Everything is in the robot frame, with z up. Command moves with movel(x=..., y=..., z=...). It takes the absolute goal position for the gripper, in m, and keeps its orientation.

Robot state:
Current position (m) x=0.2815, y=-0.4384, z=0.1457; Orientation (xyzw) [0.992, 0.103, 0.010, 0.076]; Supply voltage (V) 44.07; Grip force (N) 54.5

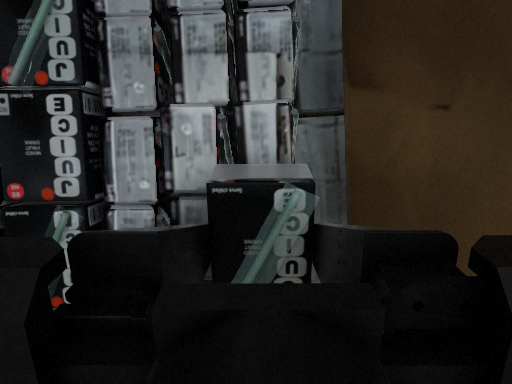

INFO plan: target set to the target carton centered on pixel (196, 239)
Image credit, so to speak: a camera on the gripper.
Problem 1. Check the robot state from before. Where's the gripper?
x=0.2815, y=-0.4384, z=0.1457
